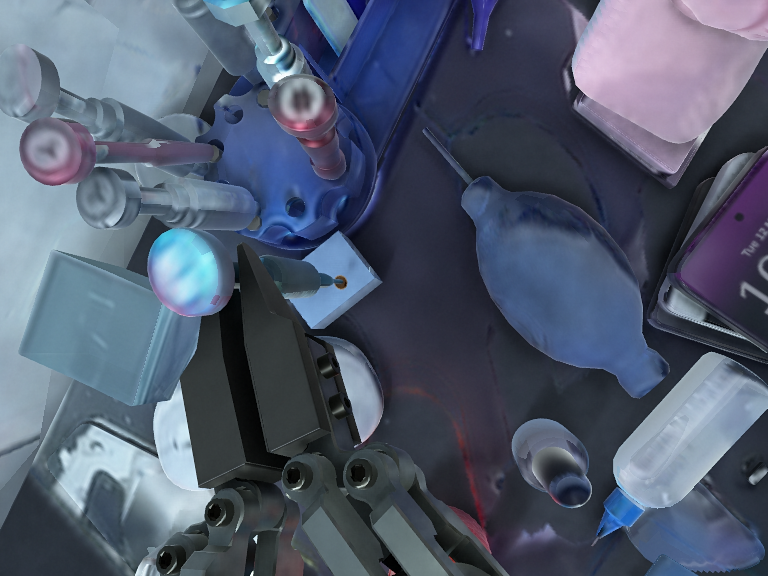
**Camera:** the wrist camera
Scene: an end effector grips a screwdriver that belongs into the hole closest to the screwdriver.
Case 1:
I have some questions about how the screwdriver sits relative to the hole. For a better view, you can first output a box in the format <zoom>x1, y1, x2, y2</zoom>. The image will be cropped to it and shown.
<zoom>290, 230, 390, 330</zoom>
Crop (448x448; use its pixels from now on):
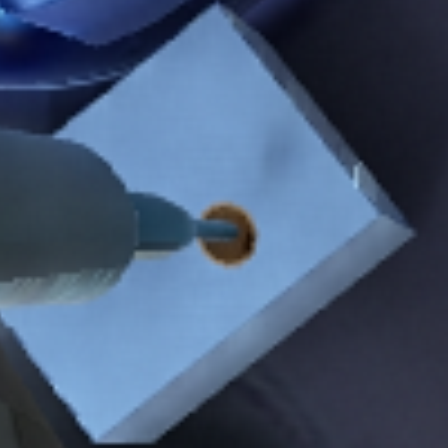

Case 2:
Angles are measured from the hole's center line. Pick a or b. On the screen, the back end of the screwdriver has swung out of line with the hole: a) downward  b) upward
a

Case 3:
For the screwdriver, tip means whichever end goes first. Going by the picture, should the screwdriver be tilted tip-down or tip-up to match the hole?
tip-down

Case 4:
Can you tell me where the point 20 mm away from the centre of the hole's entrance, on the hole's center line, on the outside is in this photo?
(181, 218)

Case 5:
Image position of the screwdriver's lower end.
(236, 231)

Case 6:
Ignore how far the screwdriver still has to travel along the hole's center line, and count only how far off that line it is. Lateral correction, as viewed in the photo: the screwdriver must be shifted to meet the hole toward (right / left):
Left

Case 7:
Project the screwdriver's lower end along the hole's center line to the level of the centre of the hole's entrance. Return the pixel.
(248, 235)

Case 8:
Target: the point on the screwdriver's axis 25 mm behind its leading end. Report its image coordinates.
(152, 226)

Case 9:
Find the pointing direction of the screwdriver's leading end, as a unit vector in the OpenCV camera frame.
[0.22, 0.01, 0.98]

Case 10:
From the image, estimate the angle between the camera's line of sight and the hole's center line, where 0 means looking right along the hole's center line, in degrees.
13

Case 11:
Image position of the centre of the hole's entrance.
(227, 234)

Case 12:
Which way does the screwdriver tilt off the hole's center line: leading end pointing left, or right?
right

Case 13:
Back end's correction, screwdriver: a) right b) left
a

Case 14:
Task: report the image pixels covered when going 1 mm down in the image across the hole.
10.1
